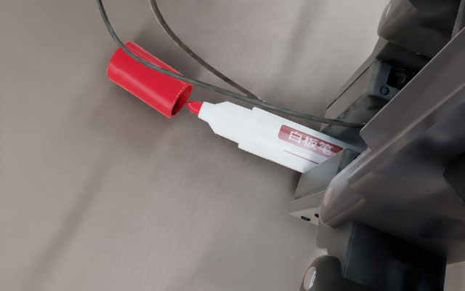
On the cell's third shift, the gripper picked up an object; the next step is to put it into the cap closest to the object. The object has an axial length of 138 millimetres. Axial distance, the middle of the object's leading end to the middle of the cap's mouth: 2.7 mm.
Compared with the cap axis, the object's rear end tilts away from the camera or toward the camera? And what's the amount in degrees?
2° away

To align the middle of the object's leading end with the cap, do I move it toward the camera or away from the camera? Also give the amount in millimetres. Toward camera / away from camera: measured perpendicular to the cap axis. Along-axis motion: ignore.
1.8 mm away

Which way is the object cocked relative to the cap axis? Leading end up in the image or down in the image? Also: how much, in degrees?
12° down

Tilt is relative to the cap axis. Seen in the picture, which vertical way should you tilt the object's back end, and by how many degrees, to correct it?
Down, 12°

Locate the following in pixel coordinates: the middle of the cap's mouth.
(181, 100)

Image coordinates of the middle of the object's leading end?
(186, 103)

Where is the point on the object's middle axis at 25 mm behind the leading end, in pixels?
(248, 127)

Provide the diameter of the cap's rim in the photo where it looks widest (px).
36

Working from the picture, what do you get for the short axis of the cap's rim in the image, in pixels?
8

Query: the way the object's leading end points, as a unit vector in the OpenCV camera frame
[-0.93, -0.37, 0.03]

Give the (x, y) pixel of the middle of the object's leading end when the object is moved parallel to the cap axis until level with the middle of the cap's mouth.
(180, 99)

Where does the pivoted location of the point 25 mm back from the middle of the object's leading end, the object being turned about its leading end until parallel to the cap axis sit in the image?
(241, 139)
